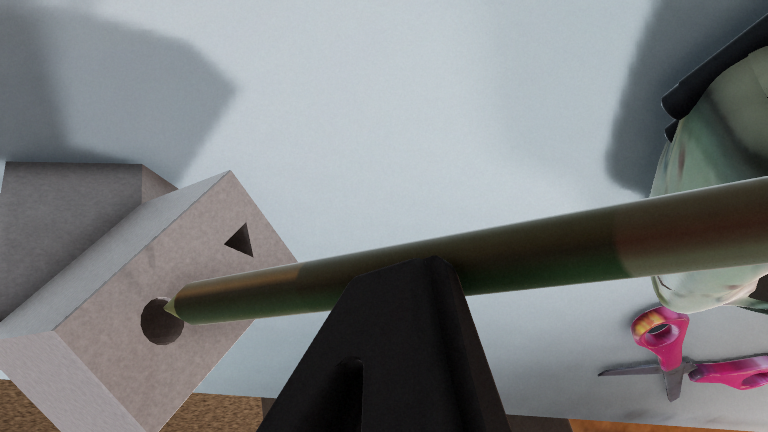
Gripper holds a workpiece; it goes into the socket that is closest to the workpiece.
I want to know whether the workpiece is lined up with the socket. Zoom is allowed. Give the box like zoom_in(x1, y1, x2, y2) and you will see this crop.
zoom_in(120, 200, 290, 370)
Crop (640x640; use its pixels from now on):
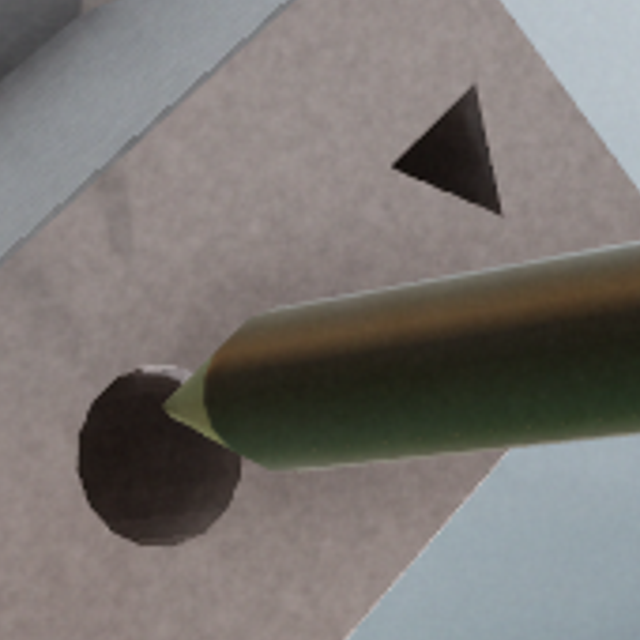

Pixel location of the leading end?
(170, 406)

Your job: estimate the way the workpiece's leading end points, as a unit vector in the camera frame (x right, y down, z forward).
[-0.72, 0.16, 0.68]

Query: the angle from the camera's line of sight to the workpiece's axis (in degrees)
30°

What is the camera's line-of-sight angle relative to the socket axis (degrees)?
29°

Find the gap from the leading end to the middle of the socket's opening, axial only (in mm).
2.5 mm

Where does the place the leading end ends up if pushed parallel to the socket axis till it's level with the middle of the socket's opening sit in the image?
(147, 410)

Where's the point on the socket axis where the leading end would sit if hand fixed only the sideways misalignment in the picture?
(184, 452)

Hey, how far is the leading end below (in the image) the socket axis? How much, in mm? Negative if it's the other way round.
-2.6

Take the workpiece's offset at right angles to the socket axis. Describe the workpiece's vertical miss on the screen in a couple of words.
Too far up

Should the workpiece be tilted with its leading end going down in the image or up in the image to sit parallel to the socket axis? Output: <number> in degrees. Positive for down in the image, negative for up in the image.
1

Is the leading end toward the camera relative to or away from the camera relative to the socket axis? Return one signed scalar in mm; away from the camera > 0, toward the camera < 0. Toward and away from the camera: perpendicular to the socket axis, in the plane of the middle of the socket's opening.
-0.5
